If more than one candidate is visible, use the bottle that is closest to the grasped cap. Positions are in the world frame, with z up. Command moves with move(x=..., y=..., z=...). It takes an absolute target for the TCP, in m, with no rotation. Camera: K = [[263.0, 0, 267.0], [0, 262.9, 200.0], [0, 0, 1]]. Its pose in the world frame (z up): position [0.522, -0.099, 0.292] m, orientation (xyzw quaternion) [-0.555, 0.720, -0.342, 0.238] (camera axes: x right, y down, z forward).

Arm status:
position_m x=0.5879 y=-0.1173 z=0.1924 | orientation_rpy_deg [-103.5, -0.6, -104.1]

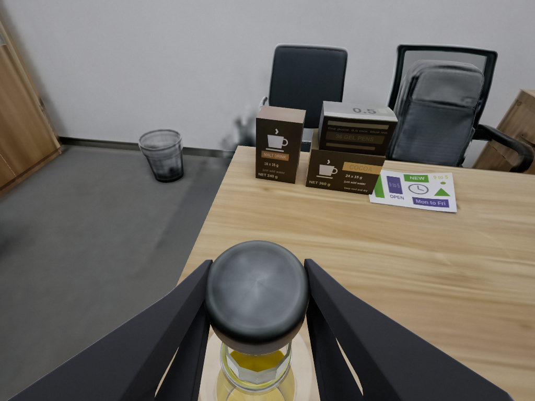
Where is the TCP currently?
x=0.5879 y=-0.1173 z=0.1924
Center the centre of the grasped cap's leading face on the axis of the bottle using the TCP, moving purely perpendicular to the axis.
move(x=0.5878, y=-0.1182, z=0.1924)
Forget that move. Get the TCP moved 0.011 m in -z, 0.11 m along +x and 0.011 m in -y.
move(x=0.6979, y=-0.1283, z=0.1814)
